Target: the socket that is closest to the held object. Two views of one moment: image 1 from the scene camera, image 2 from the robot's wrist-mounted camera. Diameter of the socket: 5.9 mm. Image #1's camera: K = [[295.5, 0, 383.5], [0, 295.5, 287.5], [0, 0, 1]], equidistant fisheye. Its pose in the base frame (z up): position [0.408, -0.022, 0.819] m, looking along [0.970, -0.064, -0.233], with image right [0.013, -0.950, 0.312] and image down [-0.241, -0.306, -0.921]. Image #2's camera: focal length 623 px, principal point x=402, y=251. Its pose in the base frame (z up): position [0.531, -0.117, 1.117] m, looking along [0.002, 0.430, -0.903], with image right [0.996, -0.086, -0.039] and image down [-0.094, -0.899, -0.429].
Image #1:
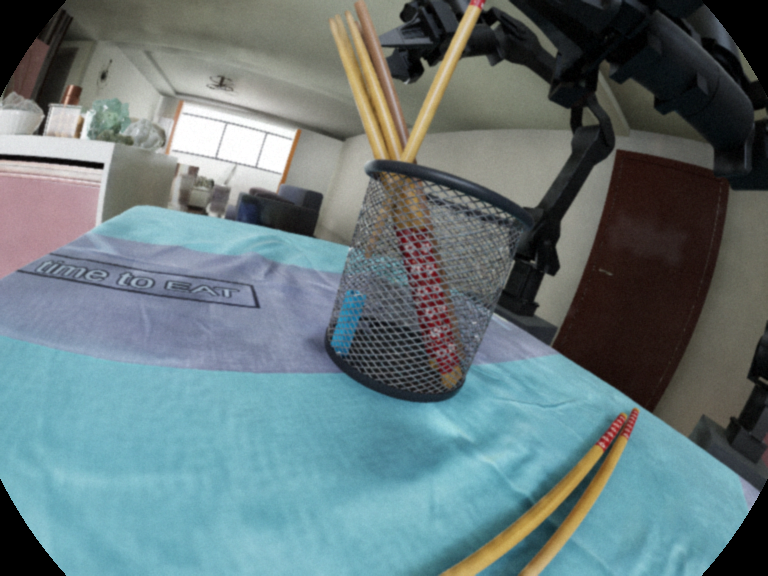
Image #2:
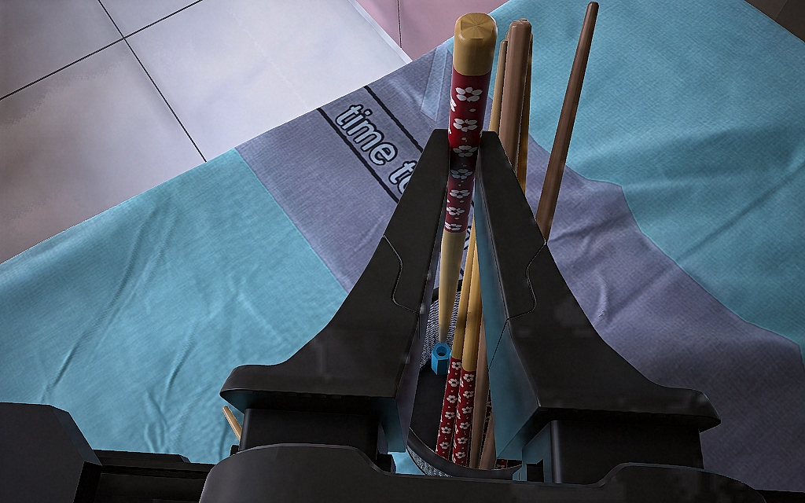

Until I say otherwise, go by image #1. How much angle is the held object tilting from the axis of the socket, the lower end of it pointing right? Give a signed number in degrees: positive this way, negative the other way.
-3.8
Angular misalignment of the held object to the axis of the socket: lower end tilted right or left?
Left
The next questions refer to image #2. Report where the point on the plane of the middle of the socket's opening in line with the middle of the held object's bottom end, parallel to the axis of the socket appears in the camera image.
x=441, y=350
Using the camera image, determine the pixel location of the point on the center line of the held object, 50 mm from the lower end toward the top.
x=445, y=314
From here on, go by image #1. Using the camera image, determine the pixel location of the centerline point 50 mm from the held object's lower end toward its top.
x=406, y=161
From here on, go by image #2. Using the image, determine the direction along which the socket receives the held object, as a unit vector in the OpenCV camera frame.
[0.04, 0.43, 0.90]
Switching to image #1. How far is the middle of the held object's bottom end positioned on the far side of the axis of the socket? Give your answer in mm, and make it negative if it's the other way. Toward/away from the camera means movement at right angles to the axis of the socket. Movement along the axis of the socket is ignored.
+0.1
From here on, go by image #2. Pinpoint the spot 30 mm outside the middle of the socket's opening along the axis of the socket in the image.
x=442, y=334
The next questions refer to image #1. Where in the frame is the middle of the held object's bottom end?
x=366, y=258
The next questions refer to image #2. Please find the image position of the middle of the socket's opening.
x=441, y=351
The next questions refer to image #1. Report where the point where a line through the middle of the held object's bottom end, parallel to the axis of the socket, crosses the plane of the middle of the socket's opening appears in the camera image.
x=355, y=293
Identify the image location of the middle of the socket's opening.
x=356, y=293
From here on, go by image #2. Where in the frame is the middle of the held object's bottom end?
x=442, y=340
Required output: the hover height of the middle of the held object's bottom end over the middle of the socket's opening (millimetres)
18.1 mm
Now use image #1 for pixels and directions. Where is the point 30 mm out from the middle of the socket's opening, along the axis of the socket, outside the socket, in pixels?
x=375, y=235
